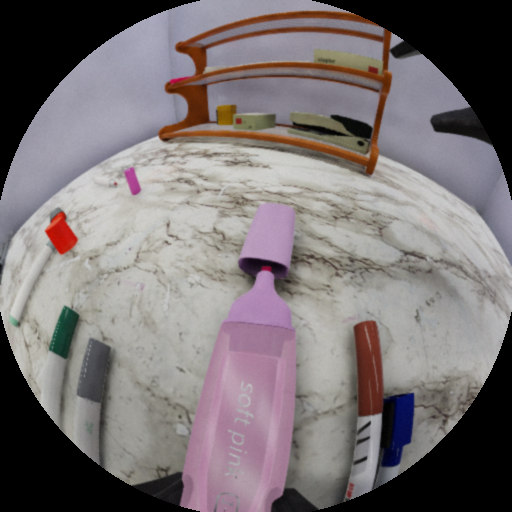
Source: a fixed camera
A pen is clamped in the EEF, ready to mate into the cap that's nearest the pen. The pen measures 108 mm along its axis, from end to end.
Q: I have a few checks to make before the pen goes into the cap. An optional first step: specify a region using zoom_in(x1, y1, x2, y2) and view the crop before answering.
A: zoom_in(230, 220, 340, 330)
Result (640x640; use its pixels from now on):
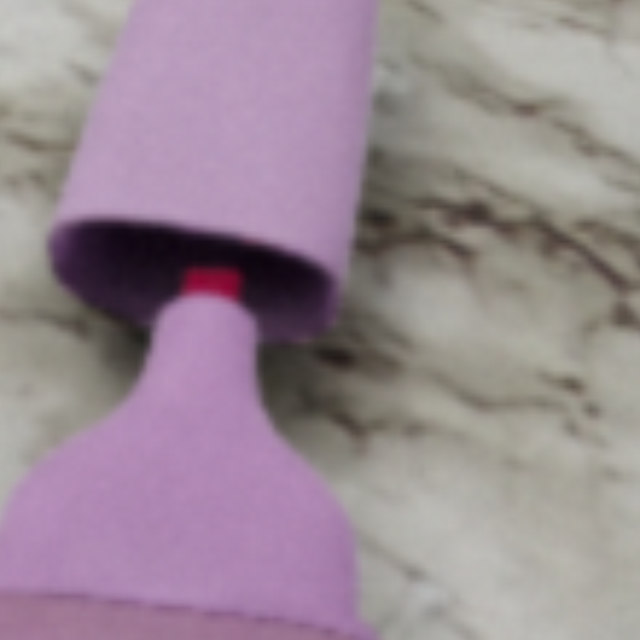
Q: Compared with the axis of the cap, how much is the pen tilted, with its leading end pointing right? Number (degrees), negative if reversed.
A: -4
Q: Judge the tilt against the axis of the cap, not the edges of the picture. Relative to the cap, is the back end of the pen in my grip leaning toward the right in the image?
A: Yes
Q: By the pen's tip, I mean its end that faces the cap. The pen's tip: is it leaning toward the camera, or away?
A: away
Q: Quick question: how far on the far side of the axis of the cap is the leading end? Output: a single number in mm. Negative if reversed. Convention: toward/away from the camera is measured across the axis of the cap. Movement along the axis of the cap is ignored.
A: -4.1
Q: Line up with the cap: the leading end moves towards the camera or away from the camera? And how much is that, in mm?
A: 4.1 mm away
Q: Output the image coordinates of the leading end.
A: (214, 270)
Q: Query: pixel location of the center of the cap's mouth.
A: (192, 284)
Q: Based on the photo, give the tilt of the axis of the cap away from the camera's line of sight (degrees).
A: 56
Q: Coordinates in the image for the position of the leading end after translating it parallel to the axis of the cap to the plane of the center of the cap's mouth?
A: (217, 259)
